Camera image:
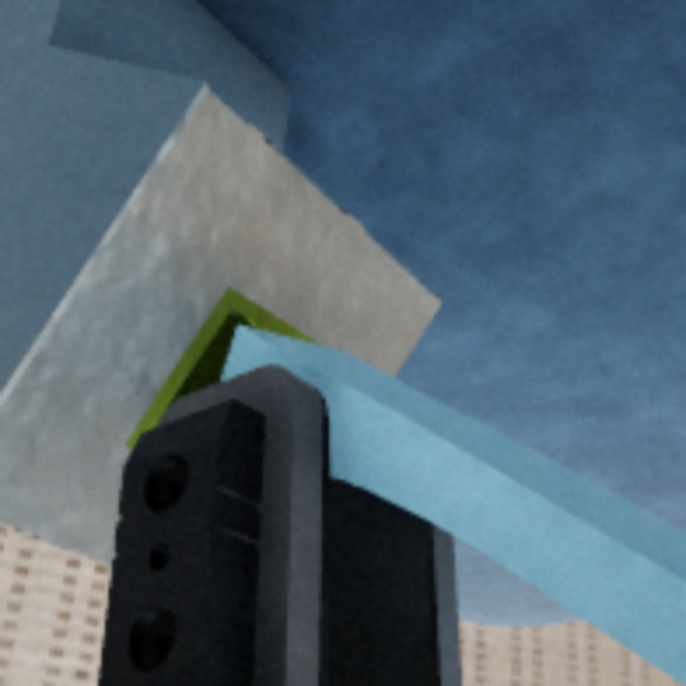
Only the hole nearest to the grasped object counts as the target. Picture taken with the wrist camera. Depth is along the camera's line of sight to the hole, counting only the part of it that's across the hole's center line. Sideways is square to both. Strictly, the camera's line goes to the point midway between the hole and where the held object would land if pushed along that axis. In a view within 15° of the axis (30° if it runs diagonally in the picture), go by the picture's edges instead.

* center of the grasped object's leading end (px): [271, 400]
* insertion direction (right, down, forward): [-0.61, -0.36, 0.71]

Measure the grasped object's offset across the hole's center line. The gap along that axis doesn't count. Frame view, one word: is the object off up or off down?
up

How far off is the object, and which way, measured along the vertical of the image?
2.3 mm toward the top
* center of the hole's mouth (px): [248, 404]

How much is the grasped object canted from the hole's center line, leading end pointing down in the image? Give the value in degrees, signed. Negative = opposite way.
1

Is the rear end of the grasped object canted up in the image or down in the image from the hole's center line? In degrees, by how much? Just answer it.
up, 1°
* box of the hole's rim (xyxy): [144, 300, 339, 500]
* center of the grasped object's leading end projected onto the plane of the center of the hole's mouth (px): [227, 372]

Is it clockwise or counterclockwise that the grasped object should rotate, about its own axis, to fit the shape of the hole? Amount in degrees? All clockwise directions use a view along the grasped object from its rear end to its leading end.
clockwise, 14°

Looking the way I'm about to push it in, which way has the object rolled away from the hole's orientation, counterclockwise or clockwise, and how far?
Counterclockwise, 14°.
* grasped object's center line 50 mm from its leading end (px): [557, 570]

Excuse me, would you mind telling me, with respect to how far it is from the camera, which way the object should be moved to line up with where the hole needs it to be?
Farther from the camera

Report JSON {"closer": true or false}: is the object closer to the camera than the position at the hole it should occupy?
{"closer": true}

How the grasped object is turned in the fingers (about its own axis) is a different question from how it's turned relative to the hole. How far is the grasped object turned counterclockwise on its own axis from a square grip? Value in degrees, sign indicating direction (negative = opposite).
11
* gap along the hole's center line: 11.8 mm

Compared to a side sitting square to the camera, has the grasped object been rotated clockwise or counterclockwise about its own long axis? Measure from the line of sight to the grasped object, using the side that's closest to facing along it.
counterclockwise
